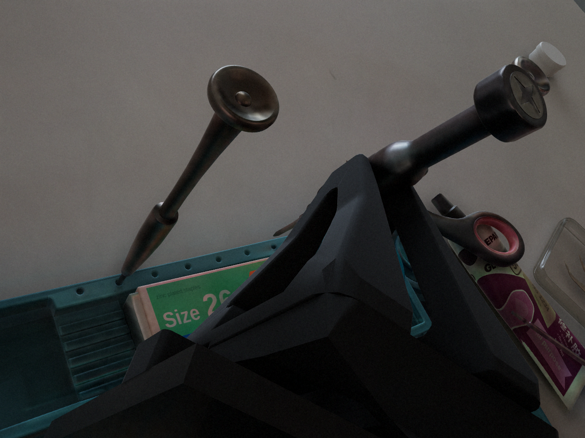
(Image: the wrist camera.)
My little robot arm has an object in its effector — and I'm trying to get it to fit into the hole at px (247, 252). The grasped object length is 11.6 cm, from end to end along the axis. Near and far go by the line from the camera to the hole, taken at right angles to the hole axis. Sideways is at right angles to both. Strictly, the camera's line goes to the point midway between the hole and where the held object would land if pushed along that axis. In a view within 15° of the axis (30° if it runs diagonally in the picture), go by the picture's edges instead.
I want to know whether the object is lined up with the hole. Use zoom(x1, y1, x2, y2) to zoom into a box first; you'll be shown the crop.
zoom(200, 190, 330, 320)
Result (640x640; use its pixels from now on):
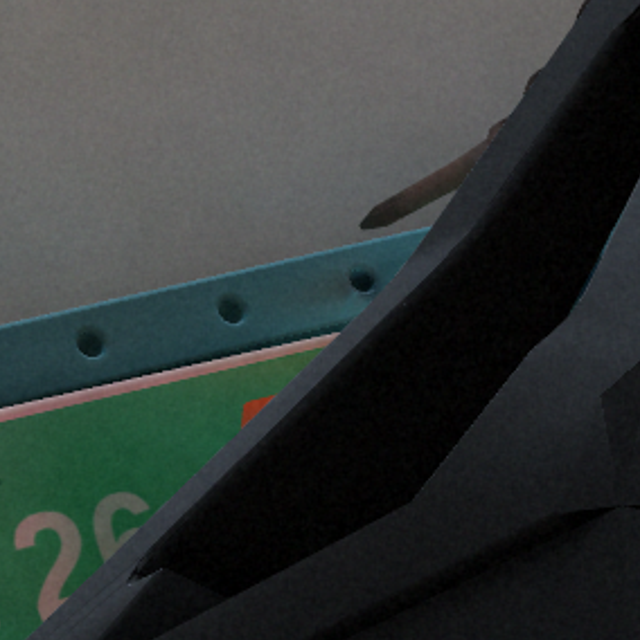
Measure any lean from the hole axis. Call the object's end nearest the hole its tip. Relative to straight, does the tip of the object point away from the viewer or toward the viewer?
away
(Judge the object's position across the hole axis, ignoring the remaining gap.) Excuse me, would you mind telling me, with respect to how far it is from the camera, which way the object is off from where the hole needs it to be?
Too near the camera
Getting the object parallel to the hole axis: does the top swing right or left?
Left
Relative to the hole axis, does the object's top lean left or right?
Right
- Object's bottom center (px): [362, 226]
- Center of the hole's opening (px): [231, 310]
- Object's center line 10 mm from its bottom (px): [428, 189]
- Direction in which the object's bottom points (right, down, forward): [-0.56, 0.32, 0.76]
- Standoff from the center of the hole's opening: 31 mm
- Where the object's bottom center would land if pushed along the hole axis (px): [226, 388]
